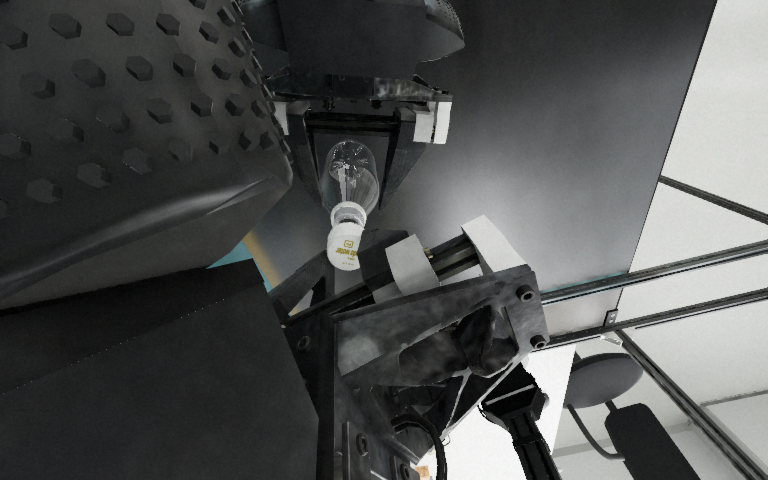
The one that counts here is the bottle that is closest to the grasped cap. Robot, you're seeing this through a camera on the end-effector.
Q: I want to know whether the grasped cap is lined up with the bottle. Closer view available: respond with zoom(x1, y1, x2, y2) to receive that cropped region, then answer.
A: zoom(310, 180, 410, 280)
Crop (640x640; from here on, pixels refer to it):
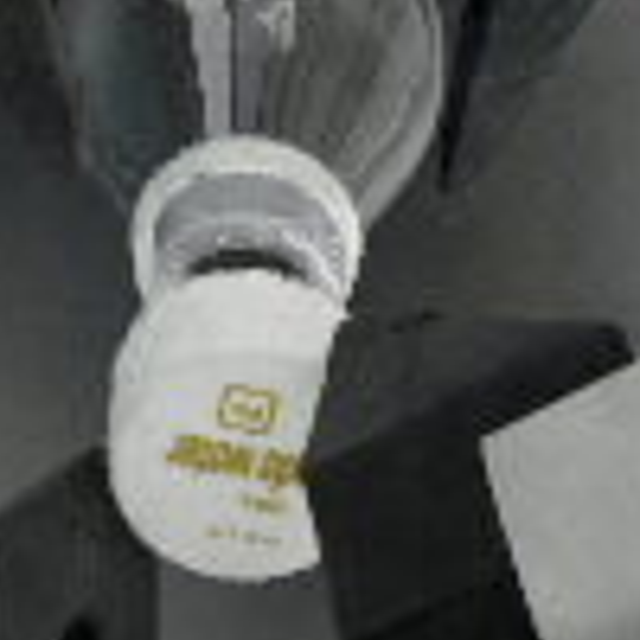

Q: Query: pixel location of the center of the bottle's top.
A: [243, 321]

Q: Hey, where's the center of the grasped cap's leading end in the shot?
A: [246, 387]

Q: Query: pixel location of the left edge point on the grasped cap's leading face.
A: [111, 383]

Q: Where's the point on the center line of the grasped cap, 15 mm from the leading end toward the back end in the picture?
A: [247, 454]

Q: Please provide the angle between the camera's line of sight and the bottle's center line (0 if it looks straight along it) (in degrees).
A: 30.6 degrees

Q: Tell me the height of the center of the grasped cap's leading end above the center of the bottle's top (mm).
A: 27.3 mm

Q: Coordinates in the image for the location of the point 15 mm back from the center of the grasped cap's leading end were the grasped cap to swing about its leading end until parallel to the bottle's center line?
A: [243, 462]

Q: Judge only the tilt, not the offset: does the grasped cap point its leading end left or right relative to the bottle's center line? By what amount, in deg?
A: Left, 1.3 degrees

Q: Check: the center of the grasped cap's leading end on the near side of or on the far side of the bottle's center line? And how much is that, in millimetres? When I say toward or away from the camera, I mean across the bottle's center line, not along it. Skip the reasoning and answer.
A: Near side, 7.3 mm

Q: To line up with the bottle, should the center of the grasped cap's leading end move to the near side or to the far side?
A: Far side

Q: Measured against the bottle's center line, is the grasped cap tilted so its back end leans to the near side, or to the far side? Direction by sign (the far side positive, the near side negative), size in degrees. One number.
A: -4.0
